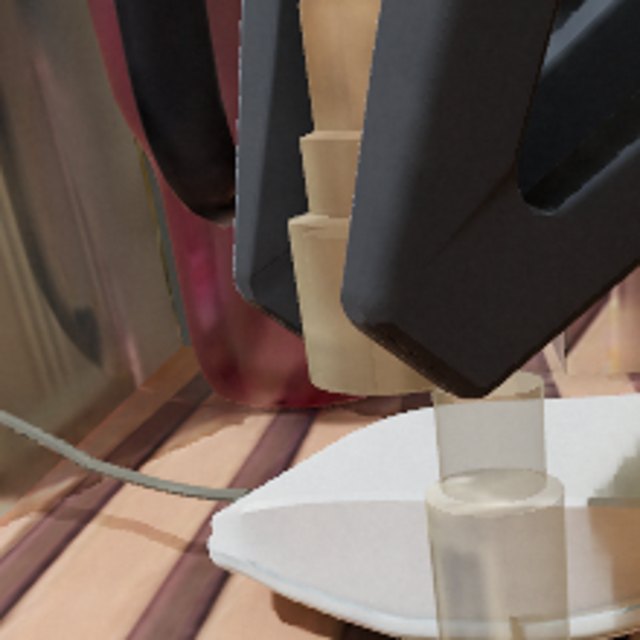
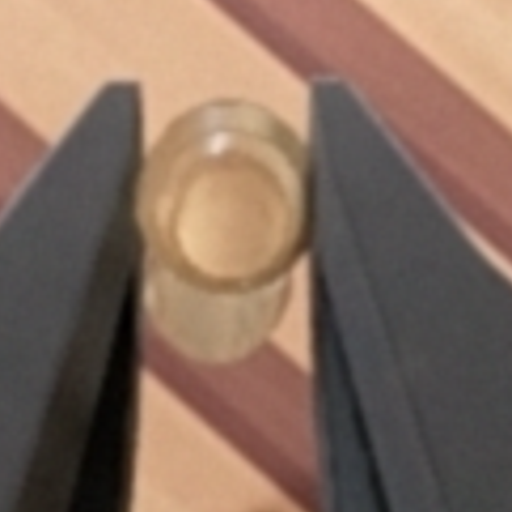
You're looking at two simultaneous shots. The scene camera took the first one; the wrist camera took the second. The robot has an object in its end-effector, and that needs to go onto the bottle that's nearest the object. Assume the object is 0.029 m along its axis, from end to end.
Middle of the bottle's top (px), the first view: (487, 382)
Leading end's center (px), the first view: (392, 375)
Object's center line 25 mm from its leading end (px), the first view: (358, 51)
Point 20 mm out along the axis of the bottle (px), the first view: (472, 150)
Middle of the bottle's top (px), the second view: (216, 299)
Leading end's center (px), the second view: (228, 182)
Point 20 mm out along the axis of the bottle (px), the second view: (210, 344)
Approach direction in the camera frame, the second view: [-0.01, 0.12, 0.99]
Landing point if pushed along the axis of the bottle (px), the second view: (228, 180)
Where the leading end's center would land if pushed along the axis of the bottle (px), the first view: (395, 401)
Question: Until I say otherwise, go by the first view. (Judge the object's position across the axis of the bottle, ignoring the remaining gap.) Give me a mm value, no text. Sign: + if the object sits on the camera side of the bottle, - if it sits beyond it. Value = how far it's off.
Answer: 5
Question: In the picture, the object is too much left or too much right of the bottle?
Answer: Too much left
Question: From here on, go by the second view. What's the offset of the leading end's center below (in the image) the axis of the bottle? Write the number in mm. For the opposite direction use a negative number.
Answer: -10
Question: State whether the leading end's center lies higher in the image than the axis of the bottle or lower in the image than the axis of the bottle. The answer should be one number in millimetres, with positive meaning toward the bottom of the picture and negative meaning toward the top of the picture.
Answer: -10
